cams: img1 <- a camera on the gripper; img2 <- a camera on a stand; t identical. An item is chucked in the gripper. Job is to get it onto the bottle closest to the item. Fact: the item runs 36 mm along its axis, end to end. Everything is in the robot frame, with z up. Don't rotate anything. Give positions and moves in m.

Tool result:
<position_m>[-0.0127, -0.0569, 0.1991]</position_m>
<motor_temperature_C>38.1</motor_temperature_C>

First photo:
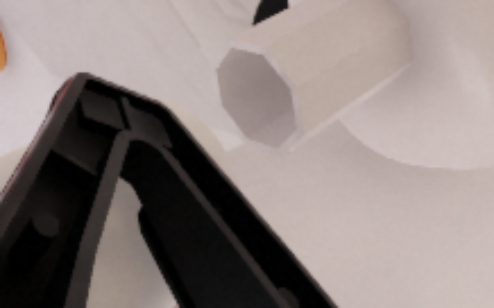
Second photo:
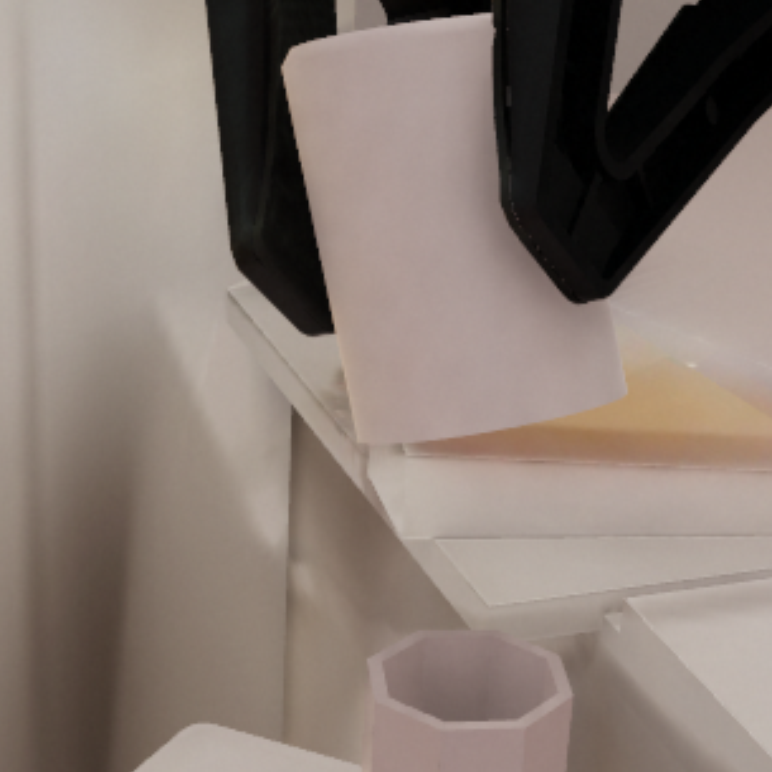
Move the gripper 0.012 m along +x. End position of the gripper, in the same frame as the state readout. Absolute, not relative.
[-0.0007, -0.0569, 0.1991]

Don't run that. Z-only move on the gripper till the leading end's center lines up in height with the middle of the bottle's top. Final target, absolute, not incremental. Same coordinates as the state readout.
[-0.0127, -0.0569, 0.1726]
